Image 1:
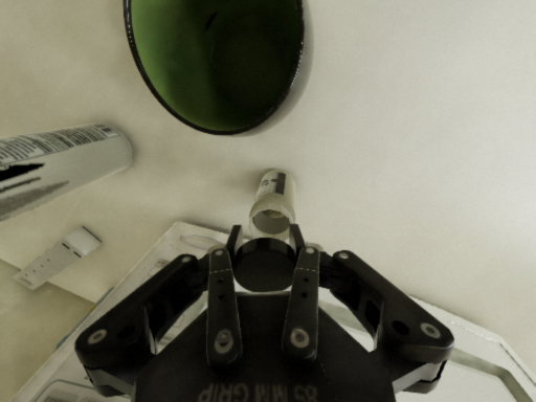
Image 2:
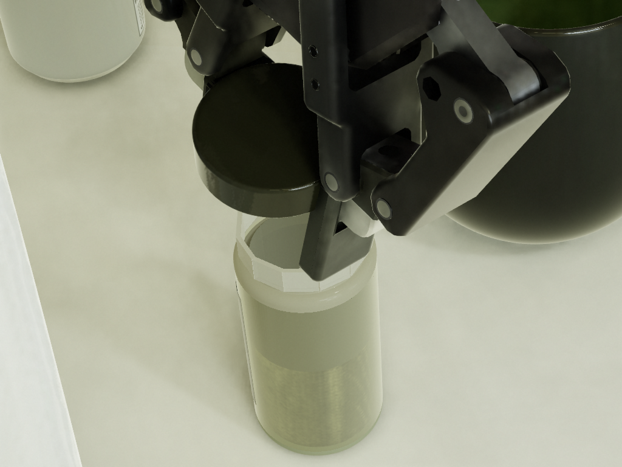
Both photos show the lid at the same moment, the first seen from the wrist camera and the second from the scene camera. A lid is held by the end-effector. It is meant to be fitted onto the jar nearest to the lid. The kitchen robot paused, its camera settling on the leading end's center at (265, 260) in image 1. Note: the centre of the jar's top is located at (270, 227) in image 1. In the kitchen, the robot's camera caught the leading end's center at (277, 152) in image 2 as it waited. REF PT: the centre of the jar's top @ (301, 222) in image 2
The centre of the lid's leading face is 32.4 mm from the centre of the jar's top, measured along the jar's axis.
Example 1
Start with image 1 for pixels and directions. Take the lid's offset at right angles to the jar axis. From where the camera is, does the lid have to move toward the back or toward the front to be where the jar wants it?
front
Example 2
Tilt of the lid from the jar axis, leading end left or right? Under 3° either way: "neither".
Left
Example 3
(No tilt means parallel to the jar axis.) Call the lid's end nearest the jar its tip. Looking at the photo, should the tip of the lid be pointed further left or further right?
It should be pointed further right.
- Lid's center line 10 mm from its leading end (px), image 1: (265, 271)
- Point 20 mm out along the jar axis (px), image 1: (267, 242)
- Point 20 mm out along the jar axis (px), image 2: (297, 173)
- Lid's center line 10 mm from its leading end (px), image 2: (275, 128)
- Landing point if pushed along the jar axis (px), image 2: (285, 232)
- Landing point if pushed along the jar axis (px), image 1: (270, 232)
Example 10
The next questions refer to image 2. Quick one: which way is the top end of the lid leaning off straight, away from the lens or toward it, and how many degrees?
Toward the lens, 7°
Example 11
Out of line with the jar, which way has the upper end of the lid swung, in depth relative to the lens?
Toward the lens
